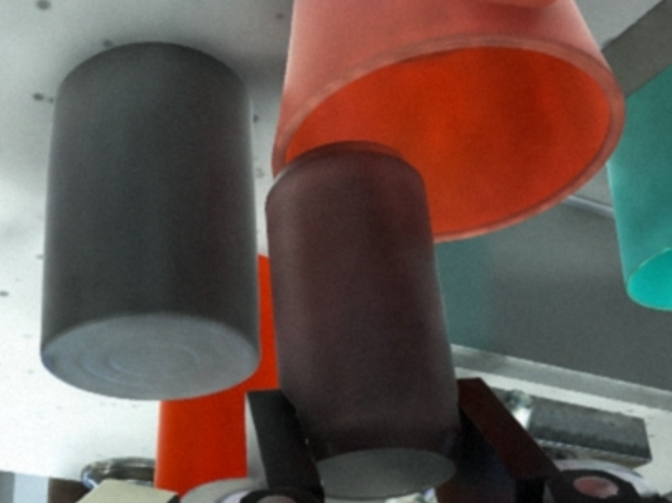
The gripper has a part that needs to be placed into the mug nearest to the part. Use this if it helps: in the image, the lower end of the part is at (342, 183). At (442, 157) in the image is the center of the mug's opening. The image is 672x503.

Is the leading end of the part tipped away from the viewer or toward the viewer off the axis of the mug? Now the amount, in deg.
away, 1°
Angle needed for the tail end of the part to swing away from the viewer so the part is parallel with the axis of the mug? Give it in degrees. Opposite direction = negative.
+1
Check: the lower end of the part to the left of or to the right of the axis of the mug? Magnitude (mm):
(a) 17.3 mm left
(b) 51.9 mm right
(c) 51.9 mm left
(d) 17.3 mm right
a
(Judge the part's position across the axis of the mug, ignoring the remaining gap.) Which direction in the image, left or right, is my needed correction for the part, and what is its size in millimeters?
Right, 17.3 mm
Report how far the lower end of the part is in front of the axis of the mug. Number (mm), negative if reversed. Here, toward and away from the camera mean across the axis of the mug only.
-0.1
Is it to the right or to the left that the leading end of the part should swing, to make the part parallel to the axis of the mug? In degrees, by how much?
right, 1°
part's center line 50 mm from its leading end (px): (373, 450)
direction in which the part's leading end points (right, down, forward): [-0.02, -0.90, 0.44]
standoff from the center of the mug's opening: 2.1 mm
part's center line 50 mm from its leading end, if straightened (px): (367, 453)
